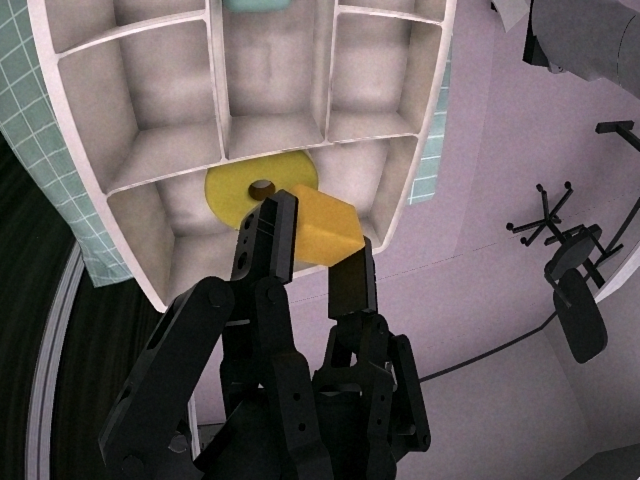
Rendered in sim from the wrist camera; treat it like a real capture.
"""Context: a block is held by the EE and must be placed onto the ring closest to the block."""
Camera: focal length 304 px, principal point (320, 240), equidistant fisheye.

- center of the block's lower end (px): (311, 207)
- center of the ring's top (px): (262, 193)
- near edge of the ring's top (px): (250, 143)
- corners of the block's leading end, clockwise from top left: (264, 210), (296, 179), (355, 205), (322, 229)
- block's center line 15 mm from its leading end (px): (316, 235)
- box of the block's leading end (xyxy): [264, 179, 355, 229]
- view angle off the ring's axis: 37.7 degrees
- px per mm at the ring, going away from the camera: 1.4
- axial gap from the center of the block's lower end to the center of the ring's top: 32.9 mm
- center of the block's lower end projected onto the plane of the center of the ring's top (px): (300, 168)
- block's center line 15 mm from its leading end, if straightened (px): (317, 230)
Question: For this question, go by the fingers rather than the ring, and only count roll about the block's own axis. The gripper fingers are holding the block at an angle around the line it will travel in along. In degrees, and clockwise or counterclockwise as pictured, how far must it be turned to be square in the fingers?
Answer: 1.8 degrees, clockwise
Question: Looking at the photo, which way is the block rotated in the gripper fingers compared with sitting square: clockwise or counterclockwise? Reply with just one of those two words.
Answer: counterclockwise
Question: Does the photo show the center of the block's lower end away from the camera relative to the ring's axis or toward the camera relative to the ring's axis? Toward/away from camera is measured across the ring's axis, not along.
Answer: toward
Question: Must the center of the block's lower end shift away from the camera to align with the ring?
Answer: yes
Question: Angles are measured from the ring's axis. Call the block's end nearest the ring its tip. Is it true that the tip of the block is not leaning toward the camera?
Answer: No
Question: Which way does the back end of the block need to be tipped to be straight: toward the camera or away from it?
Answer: The back end needs to be tipped toward the camera.
